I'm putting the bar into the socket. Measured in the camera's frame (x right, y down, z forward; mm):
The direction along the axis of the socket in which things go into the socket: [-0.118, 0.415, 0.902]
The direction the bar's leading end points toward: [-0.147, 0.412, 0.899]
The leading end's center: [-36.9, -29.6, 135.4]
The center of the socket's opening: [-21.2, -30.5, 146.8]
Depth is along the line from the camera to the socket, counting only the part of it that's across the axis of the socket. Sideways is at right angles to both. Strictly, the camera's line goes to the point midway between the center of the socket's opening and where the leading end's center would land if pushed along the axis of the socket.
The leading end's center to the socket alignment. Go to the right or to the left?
Right
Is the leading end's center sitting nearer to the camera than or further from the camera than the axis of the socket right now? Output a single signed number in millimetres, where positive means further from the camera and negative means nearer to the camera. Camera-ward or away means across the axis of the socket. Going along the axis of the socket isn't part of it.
-3
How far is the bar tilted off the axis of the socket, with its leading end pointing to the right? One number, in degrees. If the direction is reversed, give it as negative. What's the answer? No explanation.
-2
